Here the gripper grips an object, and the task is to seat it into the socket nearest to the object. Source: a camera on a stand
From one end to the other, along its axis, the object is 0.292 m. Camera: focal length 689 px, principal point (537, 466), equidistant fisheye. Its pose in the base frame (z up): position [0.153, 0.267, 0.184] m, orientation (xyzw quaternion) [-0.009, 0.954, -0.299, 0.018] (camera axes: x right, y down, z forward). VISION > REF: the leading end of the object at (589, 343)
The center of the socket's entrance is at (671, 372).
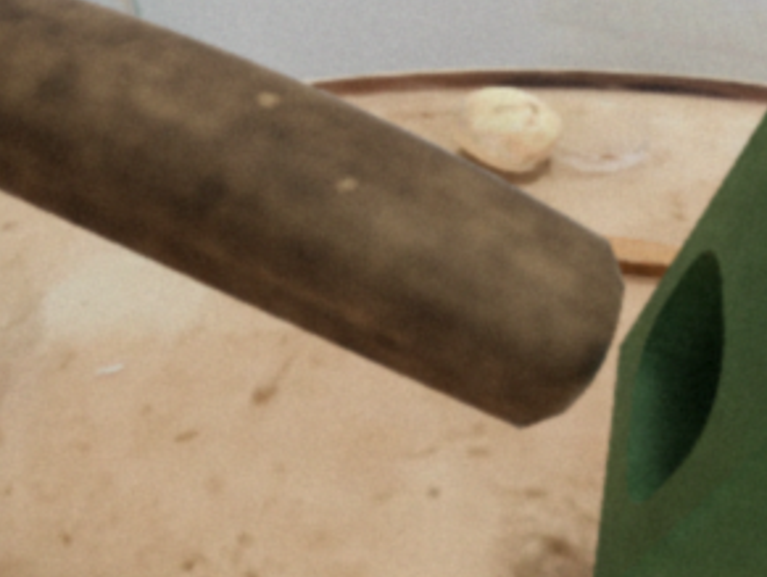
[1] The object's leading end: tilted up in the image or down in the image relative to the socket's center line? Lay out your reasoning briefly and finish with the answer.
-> Leading end at (589, 343)
50 mm back along its center line: (191, 151)
If it were straight, that would be at (177, 216)
The difference has a component of 64.7 px up in the image
At about 8.86 px/mm, that's 64.7 / 8.86 = 7.3 mm
Its tail end leans asin(7.3 / 50) = 8° that way, so its leading end points down in the image
Answer: Down

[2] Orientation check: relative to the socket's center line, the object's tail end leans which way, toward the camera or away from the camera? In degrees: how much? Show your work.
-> If it were straight, the object would be seen about 79° from end-on
It's seen about 75° from end-on
Its tail end leans 79 - 75 = 4° toward the camera, so its leading end points away from the camera
Answer: 4 deg toward

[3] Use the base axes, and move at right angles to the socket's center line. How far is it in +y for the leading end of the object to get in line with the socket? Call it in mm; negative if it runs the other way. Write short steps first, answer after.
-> Move down in the image ≈ -0.2 mm, along [0.33, 0.66, -0.68]
Move away from the camera ≈ -0.4 mm, along [0.15, -0.74, -0.65]
y: -0.2 × 0.66 + -0.4 × -0.74 = 0.2 mm
Answer: +0.2

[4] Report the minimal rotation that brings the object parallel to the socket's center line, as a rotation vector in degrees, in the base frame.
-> [0, 9, 3]

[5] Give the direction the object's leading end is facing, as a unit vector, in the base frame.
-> [-0.86, 0.16, -0.48]

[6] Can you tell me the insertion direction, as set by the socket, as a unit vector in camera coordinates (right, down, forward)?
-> [0.94, 0.30, 0.18]

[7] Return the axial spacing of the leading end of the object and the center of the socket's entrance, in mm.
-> 10.2

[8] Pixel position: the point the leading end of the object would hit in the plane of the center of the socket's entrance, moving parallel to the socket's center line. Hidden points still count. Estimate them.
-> (670, 373)
